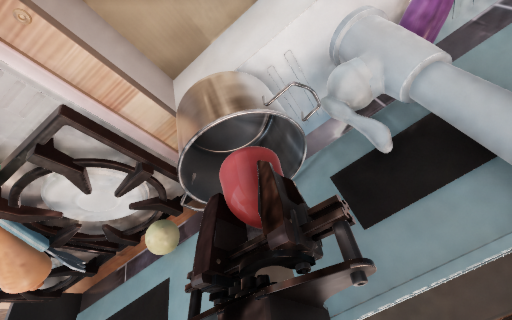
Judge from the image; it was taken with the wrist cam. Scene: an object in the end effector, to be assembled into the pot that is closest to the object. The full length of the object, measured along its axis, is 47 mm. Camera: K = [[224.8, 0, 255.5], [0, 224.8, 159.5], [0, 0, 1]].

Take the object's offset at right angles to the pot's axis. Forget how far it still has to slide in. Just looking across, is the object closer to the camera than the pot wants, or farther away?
closer
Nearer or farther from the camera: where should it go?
farther
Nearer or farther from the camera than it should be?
nearer
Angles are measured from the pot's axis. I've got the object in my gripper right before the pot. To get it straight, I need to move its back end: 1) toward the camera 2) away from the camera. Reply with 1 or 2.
1
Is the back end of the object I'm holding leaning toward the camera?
No.
